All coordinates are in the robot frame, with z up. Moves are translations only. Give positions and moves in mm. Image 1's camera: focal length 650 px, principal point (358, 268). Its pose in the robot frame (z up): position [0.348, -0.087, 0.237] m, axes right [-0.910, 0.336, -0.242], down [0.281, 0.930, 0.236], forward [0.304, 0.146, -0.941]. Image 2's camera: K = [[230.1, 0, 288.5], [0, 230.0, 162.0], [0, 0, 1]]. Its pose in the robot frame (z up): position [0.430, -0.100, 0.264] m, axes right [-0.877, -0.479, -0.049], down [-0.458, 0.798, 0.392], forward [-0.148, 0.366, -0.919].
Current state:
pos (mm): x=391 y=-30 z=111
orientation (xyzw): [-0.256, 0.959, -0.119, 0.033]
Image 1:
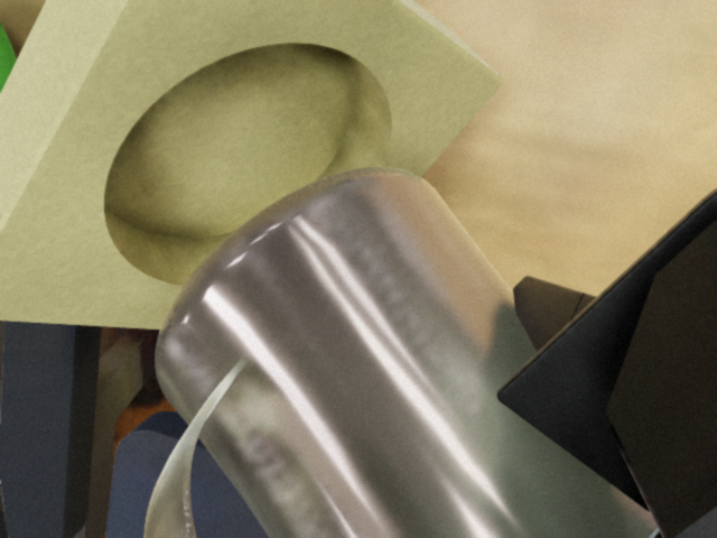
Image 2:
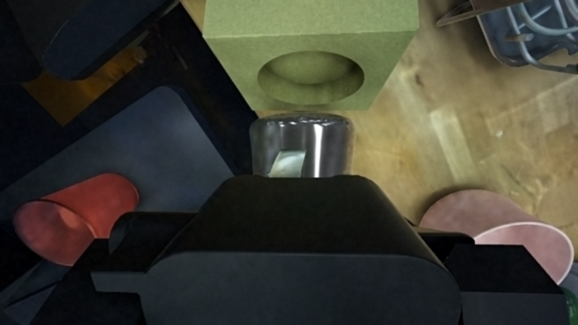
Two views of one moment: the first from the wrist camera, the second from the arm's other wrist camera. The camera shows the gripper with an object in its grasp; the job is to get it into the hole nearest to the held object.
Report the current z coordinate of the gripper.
111
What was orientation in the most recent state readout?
[-0.256, 0.959, -0.119, 0.033]
